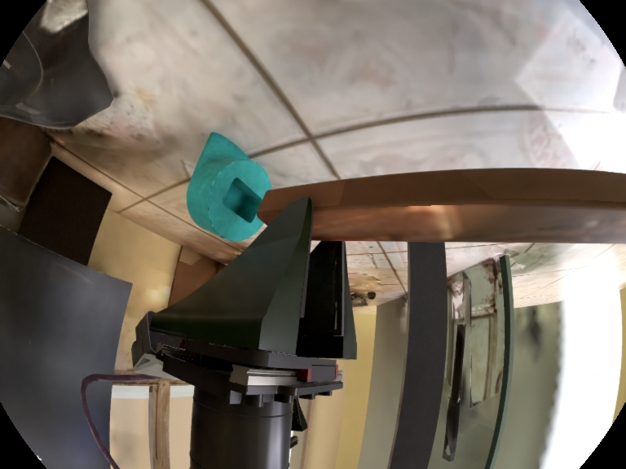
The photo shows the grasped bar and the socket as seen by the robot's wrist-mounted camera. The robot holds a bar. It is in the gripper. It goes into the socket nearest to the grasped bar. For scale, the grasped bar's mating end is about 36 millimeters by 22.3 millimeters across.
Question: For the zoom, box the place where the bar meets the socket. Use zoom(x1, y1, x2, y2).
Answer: zoom(160, 50, 490, 380)
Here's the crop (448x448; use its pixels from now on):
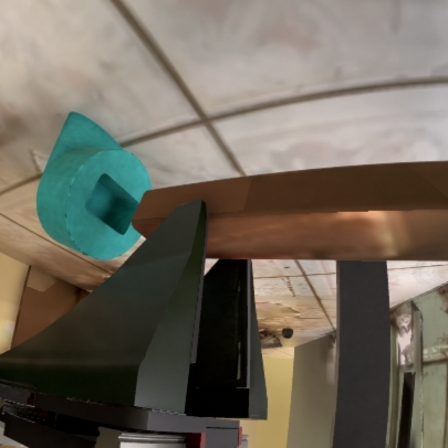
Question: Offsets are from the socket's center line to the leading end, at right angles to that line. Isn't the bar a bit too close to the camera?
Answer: No
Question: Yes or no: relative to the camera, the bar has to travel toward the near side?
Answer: Yes
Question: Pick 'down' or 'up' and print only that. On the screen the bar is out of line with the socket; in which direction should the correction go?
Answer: up
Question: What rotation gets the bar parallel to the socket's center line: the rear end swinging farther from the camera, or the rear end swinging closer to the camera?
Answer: farther
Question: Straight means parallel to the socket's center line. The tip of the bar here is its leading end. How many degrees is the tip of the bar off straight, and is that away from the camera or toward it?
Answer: 2.1°, away from the camera
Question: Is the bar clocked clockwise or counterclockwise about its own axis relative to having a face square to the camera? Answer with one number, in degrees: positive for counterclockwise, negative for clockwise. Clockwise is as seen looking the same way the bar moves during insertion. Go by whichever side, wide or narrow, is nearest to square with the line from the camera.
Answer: -34.1
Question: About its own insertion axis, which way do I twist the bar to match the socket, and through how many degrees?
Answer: Counterclockwise, through 4.3 degrees.
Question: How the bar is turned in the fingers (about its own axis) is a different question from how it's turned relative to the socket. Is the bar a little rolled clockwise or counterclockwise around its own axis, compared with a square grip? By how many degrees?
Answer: 1.2° clockwise
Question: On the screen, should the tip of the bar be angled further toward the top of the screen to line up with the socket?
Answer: Yes
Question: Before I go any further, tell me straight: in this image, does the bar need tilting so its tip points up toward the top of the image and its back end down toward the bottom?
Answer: Yes
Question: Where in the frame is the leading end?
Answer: [159, 225]
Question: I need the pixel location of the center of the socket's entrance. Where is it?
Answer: [113, 205]
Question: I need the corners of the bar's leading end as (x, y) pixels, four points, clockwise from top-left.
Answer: [146, 187], [184, 225], [172, 260], [129, 225]
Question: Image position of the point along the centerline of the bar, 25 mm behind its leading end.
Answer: [198, 223]
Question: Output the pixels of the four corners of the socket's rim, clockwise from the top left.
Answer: [103, 170], [140, 204], [123, 236], [82, 207]
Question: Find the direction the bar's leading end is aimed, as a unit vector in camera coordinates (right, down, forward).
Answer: [-0.83, -0.01, 0.56]
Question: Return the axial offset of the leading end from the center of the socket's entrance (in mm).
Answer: 33.0
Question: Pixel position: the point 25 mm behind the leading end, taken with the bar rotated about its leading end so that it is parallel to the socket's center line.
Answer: [197, 235]
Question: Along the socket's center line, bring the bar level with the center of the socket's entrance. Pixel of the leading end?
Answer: [118, 214]
